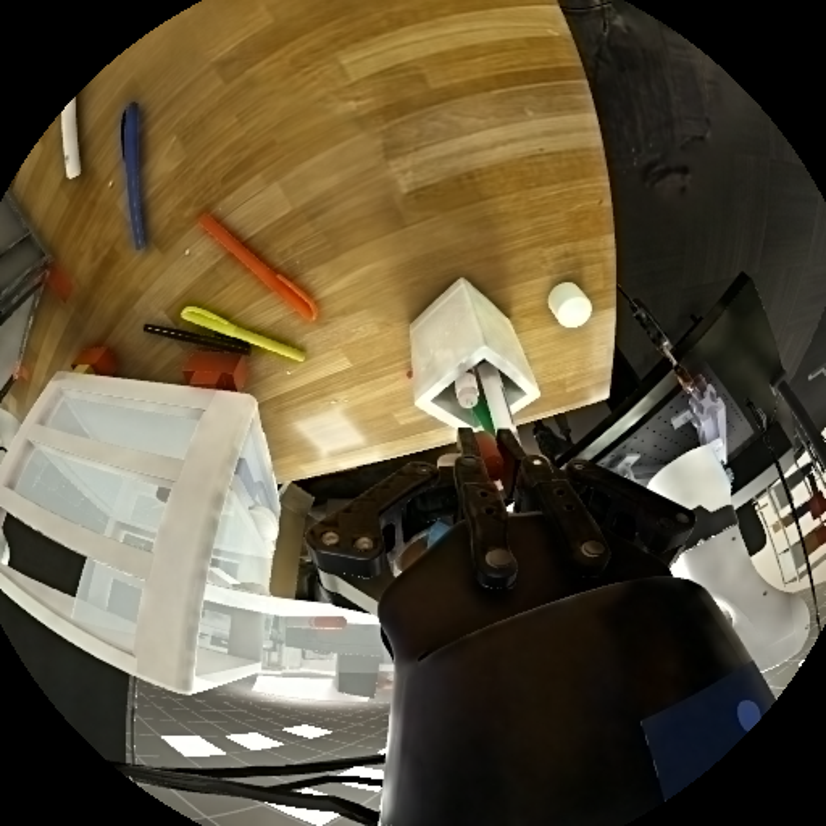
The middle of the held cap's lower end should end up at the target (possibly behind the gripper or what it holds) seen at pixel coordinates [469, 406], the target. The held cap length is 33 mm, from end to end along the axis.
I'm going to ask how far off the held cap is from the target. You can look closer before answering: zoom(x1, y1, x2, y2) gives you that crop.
zoom(410, 350, 580, 520)
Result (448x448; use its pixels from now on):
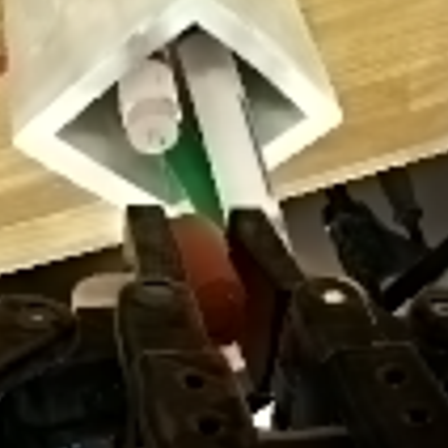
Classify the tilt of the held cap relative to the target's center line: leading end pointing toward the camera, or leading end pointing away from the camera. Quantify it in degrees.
Away, 33°
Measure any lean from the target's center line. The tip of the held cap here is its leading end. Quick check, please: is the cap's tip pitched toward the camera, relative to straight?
No
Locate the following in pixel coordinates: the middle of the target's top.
[156, 150]
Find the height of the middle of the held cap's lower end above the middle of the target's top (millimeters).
26.7 mm
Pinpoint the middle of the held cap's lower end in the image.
[187, 247]
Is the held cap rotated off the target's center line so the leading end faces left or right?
Left
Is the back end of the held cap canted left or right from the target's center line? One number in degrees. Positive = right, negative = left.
+5
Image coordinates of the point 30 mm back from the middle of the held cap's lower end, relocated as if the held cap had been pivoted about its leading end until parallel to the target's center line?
[209, 372]
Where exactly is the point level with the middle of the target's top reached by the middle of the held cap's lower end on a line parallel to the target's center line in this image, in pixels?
[168, 154]
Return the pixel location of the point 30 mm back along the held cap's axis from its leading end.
[213, 308]
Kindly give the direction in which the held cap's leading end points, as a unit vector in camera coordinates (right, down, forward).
[0.04, -0.28, 0.96]
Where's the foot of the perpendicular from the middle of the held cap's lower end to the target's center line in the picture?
[174, 243]
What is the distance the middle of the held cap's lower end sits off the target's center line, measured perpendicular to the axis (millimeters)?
3.5 mm
